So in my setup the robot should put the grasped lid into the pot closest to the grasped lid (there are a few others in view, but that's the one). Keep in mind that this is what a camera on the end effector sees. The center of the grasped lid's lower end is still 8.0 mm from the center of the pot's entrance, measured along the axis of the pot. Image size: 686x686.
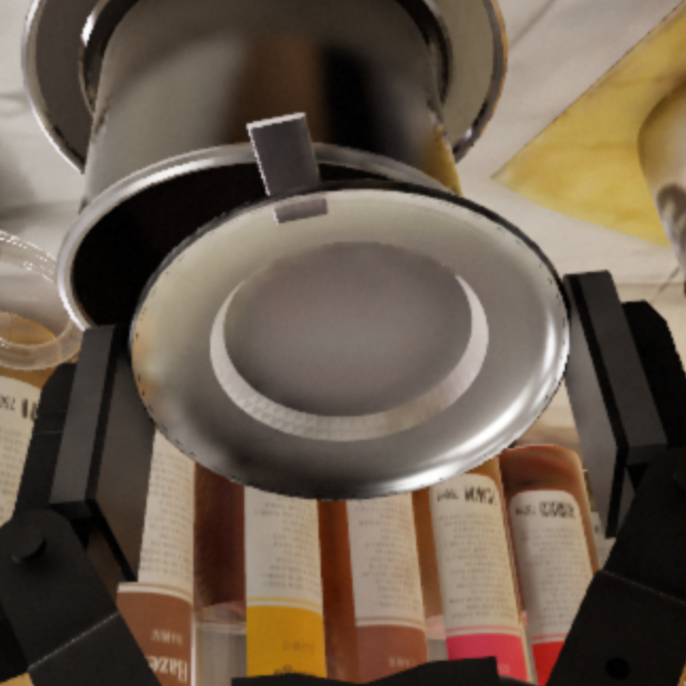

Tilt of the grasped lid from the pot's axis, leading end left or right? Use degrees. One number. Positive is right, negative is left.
1
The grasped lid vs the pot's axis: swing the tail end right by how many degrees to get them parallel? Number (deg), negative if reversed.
1
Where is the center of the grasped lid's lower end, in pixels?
(347, 327)
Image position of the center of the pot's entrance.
(276, 294)
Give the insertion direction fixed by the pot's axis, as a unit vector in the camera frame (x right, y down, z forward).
[-0.06, -0.87, 0.49]
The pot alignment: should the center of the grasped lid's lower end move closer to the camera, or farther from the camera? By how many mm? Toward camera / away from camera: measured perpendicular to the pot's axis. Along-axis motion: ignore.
farther, 1 mm
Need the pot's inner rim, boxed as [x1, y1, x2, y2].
[71, 162, 474, 386]
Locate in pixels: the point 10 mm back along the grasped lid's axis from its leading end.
(350, 369)
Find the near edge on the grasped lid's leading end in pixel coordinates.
(345, 223)
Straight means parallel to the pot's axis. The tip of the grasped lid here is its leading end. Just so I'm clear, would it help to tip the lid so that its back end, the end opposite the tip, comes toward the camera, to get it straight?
No
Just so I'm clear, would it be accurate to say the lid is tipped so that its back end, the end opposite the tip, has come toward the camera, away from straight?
Yes
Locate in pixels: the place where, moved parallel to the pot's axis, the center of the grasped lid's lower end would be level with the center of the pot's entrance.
(344, 287)
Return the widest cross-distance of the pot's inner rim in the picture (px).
404 px
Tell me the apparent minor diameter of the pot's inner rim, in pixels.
223 px
